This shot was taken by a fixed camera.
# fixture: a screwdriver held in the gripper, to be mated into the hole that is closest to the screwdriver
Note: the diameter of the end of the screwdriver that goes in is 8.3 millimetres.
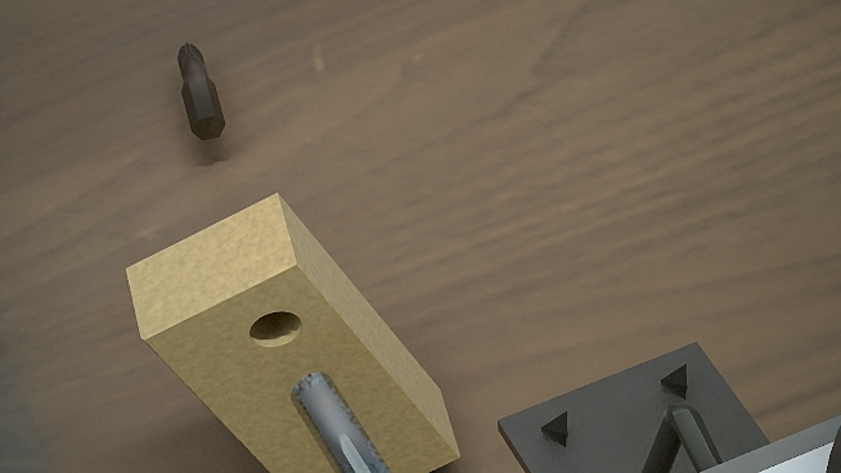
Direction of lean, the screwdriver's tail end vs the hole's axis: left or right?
Right
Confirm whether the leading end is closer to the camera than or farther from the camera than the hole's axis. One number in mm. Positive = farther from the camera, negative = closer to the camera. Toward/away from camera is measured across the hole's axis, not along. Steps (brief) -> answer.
Leading end at x=311, y=390, hole at x=275, y=329
Gap along the axis ≈ 17.2 mm
Pushed straight in, it lands at x=292, y=318
Its miss has a component of 5.8 px closer to the camera
Scale that way ≈ 3.48 px/mm
Offset = 5.8 / 3.48 = 1.7 mm
Answer: -1.7
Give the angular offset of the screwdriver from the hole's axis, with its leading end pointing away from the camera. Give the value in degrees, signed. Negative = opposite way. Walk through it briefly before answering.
If it were straight, the screwdriver would be seen about 52° from end-on
It's seen about 45° from end-on
Its tail end leans 52 - 45 = 7° closer to the camera, so its leading end points farther from the camera
Answer: 7
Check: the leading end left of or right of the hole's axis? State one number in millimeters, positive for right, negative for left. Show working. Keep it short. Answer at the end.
Leading end at x=311, y=390, hole at x=275, y=329
Gap along the axis ≈ 17.2 mm
Pushed straight in, it lands at x=292, y=318
Its miss has a component of 19.0 px right
Scale that way ≈ 5.48 px/mm
Offset = 19.0 / 5.48 = 3.5 mm
Answer: 3.5
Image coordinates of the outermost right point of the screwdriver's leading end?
x=333, y=381
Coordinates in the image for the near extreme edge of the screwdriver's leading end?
x=307, y=374
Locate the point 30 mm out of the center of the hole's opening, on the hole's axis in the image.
x=309, y=456
